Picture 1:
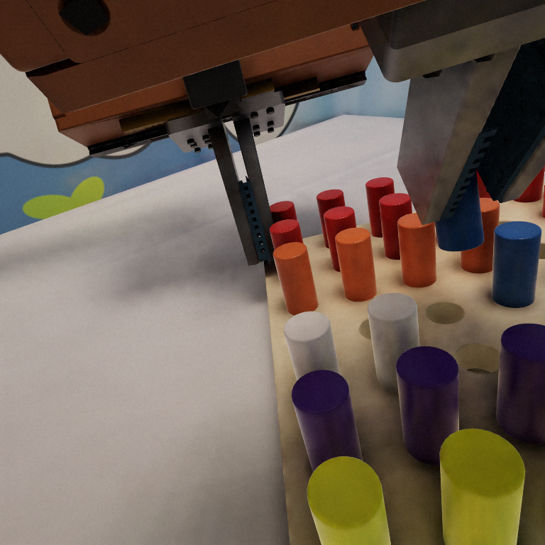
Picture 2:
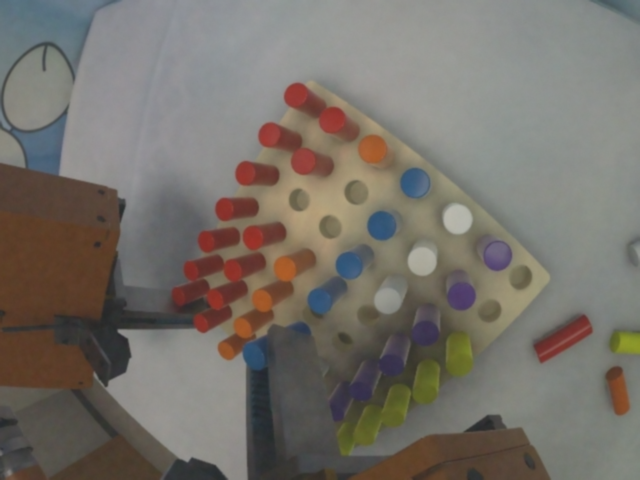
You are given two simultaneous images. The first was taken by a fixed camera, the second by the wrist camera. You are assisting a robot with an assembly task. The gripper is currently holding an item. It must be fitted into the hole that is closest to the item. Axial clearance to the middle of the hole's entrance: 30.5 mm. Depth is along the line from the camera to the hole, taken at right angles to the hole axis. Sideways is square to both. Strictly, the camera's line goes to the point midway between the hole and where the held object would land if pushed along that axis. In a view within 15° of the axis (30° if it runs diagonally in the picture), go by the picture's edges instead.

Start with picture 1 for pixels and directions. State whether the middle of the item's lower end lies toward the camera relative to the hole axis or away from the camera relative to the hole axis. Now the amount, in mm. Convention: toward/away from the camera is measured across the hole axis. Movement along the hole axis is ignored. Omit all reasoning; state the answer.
toward, 1.6 mm
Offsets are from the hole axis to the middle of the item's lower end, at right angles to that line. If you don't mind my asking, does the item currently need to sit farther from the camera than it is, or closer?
farther
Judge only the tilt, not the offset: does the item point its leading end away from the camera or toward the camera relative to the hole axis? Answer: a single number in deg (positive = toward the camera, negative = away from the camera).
8.0
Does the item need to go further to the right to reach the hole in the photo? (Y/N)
N
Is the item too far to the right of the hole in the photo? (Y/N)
Y
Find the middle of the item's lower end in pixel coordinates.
(460, 244)
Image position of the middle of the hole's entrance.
(444, 312)
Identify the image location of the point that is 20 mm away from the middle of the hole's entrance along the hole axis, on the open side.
(443, 268)
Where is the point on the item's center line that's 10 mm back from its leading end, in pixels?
(457, 216)
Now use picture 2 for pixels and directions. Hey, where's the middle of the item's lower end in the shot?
(301, 332)
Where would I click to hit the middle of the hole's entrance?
(312, 315)
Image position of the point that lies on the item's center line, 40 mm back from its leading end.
(253, 356)
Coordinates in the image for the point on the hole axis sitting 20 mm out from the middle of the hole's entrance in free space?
(299, 326)
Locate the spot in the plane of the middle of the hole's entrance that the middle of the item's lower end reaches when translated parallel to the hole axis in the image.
(321, 314)
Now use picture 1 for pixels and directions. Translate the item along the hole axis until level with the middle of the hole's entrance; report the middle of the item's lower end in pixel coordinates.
(461, 315)
